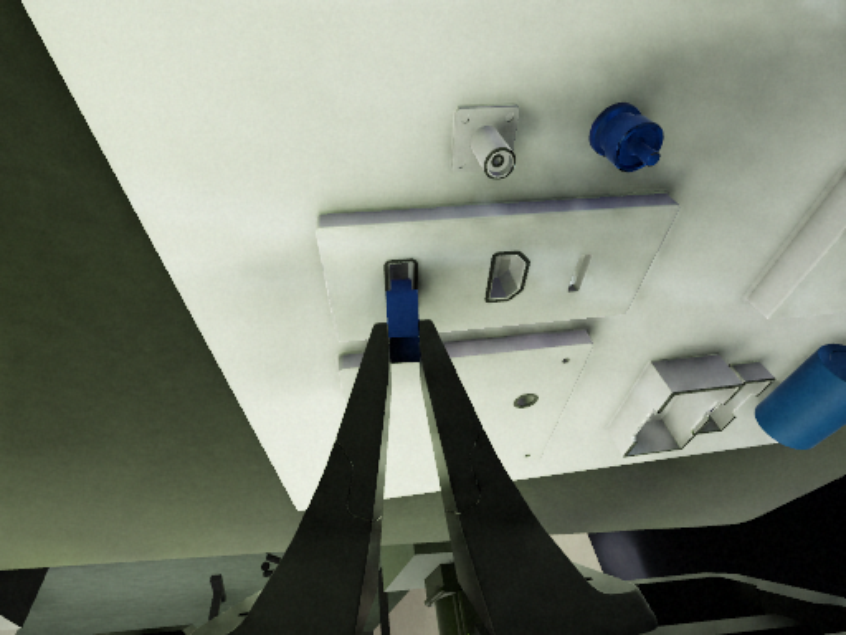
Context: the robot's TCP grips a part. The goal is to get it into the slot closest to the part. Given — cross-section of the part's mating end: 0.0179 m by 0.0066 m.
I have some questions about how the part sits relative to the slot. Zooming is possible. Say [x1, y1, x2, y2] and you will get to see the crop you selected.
[290, 220, 460, 390]
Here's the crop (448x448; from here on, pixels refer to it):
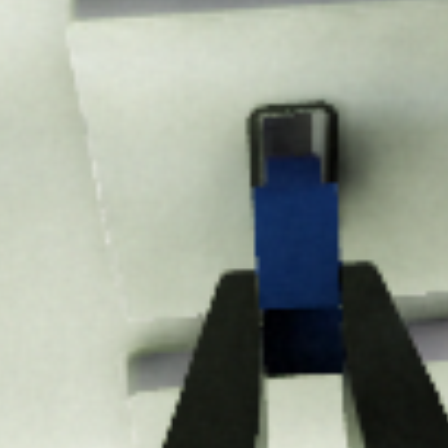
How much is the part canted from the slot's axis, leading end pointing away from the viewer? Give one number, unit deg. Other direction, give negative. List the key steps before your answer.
Leading end at (294, 216)
20 mm back along its center line: (299, 310)
If it were straight, that would be at (313, 332)
The difference has a component of 21.2 px toward the viewer
At about 5.84 px/mm, that's 21.2 / 5.84 = 3.6 mm
Its back end leans asin(3.6 / 20) = 10° that way, so its leading end points away from the viewer
=> 10
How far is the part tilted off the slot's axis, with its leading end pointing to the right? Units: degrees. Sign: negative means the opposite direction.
3
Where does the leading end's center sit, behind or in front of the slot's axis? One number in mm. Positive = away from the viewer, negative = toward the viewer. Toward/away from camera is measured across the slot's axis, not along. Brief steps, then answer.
Leading end at (294, 216), slot at (294, 176)
Gap along the axis ≈ 3.7 mm
Pushed straight in, it lands at (291, 197)
Its miss has a component of 20.2 px away from the viewer
Scale that way ≈ 5.83 px/mm
Offset = 20.2 / 5.83 = 3.5 mm
=> 3.5
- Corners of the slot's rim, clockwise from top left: (261, 117), (323, 113), (323, 229), (267, 234)
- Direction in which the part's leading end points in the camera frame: [-0.07, -0.56, 0.82]
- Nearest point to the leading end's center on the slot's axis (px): (297, 195)
